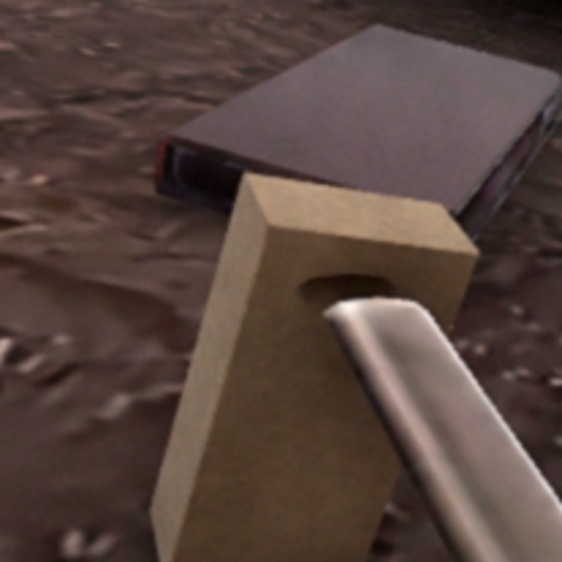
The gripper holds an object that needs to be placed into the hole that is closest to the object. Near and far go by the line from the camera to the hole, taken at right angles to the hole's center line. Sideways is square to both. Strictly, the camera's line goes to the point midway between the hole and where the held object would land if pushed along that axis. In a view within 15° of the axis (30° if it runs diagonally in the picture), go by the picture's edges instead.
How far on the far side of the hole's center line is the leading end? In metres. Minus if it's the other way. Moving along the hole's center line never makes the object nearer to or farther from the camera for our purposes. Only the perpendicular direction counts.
-0.0027

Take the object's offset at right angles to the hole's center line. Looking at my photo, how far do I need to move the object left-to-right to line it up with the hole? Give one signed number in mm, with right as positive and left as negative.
-2.0 mm

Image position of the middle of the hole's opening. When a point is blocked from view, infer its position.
(345, 289)

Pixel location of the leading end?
(375, 312)

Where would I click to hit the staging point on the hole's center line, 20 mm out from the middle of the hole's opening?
(391, 372)

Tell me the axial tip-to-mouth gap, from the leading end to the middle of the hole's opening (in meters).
0.0115 m

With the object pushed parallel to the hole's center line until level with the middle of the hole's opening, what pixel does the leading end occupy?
(350, 268)

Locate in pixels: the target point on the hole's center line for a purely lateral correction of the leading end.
(370, 335)

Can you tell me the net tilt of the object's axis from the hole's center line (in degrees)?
2°
